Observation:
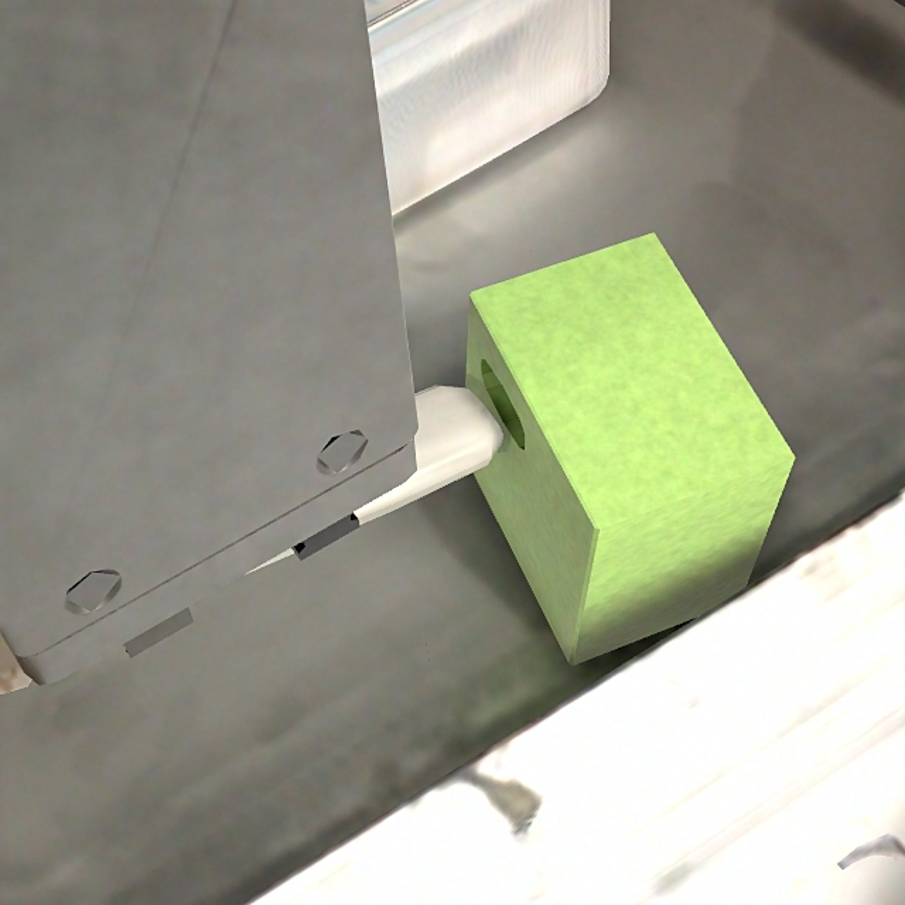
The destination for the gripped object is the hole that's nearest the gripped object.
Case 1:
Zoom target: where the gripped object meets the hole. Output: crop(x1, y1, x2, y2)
crop(350, 300, 550, 500)
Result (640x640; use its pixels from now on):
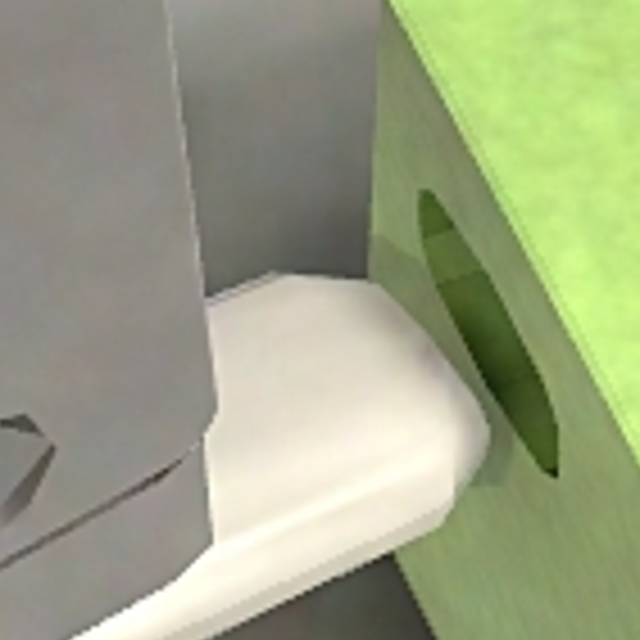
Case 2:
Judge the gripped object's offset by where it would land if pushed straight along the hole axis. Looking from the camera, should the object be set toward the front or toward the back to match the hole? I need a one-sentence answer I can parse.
It should be set toward the front.
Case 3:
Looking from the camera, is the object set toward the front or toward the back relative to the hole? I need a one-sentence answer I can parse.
It is set toward the back.
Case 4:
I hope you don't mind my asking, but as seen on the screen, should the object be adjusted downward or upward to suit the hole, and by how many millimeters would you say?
Upward, 0.8 mm
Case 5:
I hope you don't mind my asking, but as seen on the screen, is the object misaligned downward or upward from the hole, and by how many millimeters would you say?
Downward, 0.8 mm
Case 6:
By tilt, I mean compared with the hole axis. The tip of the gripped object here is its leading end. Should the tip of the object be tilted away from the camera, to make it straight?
No
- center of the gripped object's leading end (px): [439, 362]
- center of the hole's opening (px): [487, 331]
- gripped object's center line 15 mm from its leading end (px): [227, 453]
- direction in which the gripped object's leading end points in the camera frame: [0.85, -0.37, 0.37]
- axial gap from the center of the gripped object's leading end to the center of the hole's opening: 3.0 mm
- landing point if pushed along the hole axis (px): [484, 346]
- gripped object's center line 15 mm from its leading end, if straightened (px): [210, 440]
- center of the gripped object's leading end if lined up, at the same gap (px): [442, 347]
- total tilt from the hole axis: 10.1°
